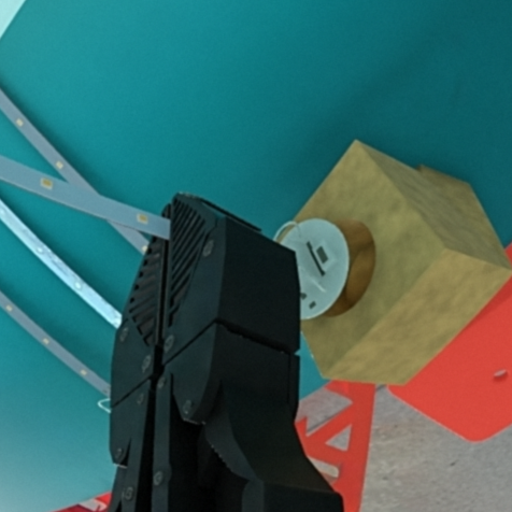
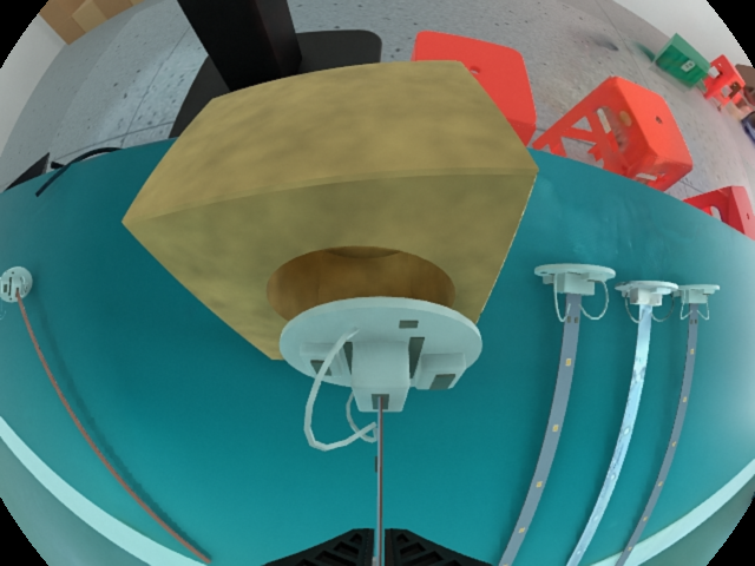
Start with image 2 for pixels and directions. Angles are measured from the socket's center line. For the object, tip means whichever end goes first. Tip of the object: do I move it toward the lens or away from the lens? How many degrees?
Toward the lens, 5°

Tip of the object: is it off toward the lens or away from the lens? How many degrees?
Away from the lens, 5°

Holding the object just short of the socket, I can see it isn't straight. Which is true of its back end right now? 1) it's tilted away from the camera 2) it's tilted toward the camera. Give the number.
2

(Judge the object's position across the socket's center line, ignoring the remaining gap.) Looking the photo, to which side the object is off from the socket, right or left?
Right
